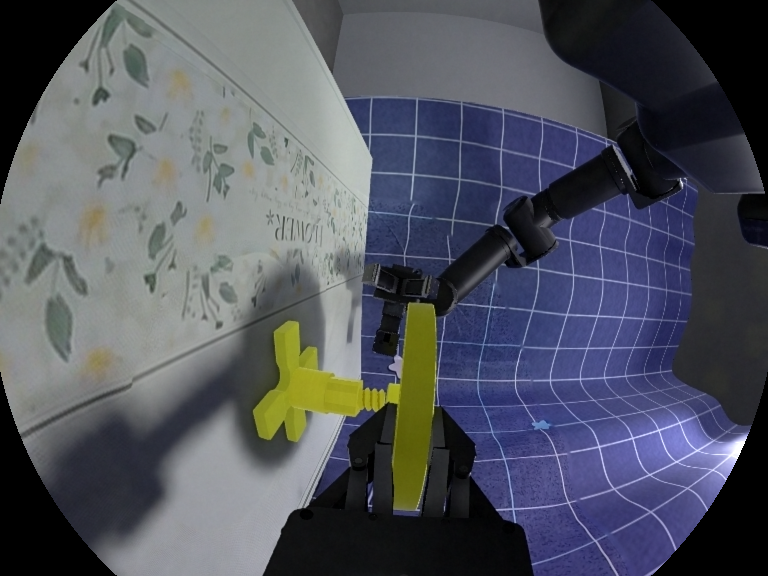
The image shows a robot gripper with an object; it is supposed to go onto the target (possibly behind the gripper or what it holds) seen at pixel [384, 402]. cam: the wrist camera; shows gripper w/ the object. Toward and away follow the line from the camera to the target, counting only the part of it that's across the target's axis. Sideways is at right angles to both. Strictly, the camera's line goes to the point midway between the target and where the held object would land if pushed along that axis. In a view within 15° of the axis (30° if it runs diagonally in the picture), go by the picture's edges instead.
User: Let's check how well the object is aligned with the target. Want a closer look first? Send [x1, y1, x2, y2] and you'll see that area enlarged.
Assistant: [350, 340, 450, 440]
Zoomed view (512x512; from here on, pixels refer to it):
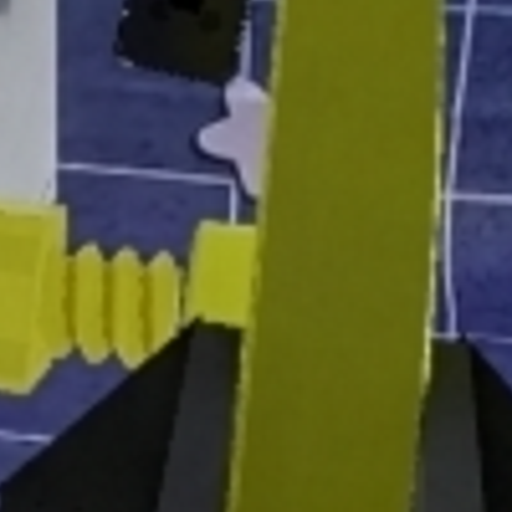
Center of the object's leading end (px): (189, 331)
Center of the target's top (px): (174, 320)
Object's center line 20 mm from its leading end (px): (299, 340)
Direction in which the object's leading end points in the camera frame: [-0.99, -0.06, 0.11]
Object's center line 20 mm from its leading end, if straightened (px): (298, 342)
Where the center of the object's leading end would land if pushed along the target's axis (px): (173, 329)
